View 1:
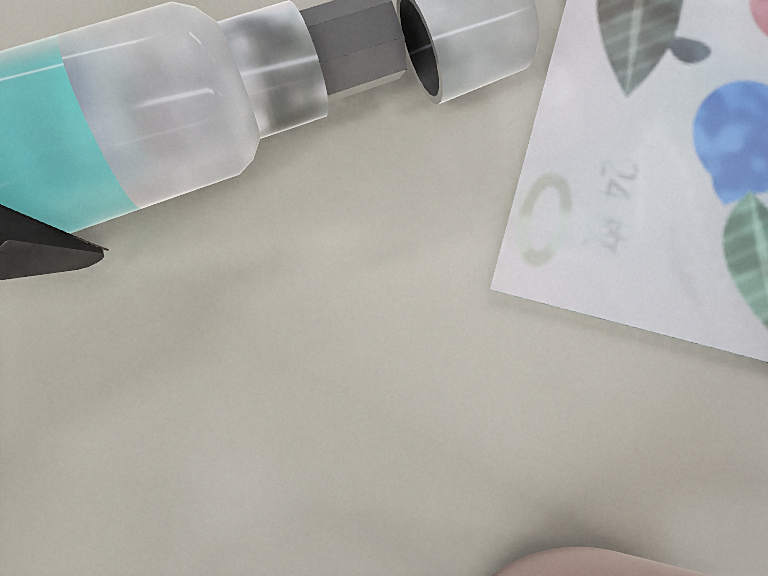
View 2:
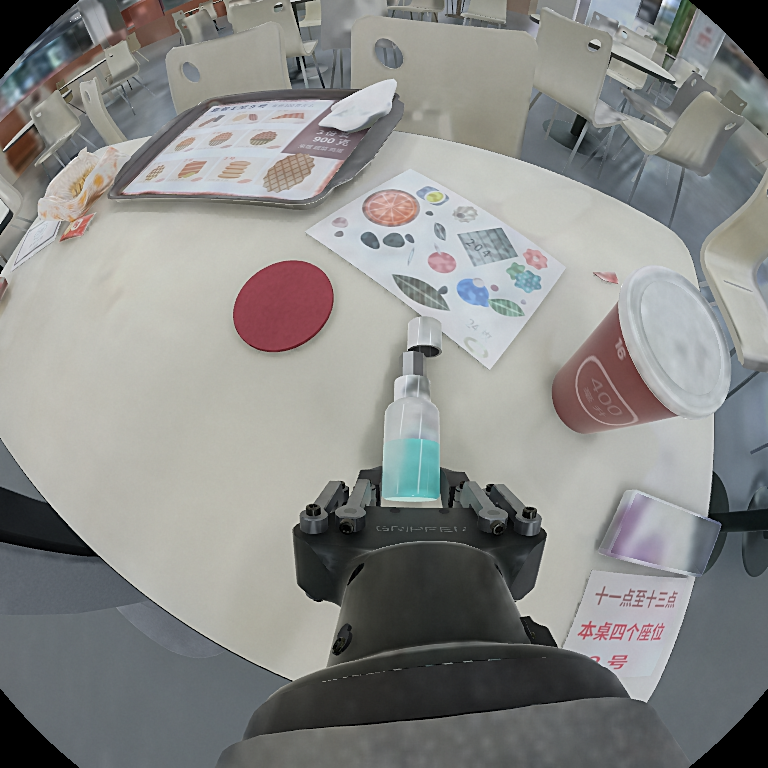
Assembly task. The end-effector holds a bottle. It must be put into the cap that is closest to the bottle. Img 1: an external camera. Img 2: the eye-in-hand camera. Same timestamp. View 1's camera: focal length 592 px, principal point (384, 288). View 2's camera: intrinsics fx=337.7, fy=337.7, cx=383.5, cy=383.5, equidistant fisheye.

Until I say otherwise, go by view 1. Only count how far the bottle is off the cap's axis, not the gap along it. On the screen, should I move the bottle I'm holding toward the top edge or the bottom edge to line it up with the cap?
bottom
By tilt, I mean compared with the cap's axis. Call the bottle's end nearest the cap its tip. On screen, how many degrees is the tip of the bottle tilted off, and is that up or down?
3°, down
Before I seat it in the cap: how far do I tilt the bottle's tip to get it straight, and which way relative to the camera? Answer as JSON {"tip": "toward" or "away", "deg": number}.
{"tip": "toward", "deg": 6}
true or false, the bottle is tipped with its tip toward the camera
false
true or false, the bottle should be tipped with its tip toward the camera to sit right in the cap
true
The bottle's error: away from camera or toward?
Away from the camera.
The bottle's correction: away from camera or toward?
Toward the camera.
